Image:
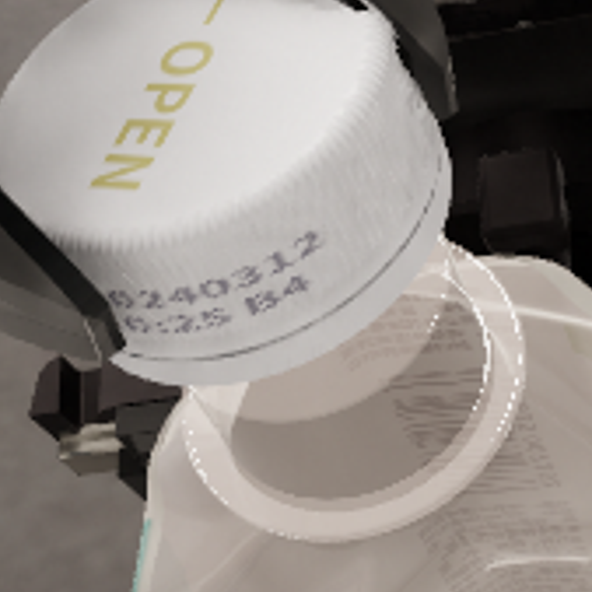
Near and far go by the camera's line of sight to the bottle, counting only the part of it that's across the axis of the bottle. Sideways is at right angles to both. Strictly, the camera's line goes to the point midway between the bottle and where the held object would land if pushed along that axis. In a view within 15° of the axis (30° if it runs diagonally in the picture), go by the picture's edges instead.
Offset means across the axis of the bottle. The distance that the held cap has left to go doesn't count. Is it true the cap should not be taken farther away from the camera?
No
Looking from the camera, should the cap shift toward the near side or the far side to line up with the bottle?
Far side
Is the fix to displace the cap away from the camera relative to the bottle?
Yes
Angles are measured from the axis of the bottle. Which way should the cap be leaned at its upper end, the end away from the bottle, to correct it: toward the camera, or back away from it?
Toward the camera
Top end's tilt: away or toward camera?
away
